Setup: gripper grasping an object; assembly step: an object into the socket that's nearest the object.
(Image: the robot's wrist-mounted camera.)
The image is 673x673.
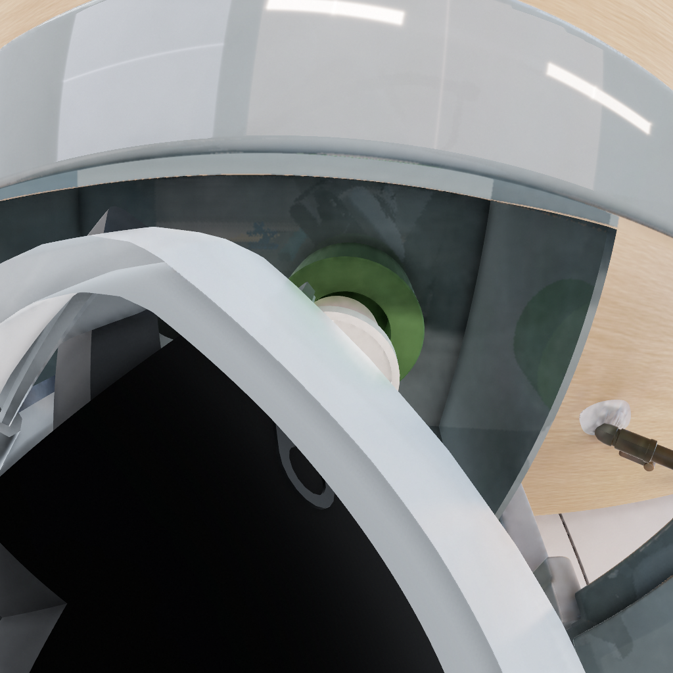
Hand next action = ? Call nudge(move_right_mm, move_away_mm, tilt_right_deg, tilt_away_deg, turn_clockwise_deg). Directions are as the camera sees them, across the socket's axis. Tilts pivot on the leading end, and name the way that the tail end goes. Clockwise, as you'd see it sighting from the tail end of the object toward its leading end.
nudge(4.1, 2.6, 0, 5, 0)
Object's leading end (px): [337, 336]
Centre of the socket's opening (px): [345, 334]
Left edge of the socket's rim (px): [300, 327]
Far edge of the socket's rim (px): [338, 373]
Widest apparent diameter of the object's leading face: 84 px
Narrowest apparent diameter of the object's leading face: 78 px
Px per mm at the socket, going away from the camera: 1.6
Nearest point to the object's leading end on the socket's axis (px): [344, 342]
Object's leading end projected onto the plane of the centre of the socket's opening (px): [338, 329]
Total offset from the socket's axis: 5 mm
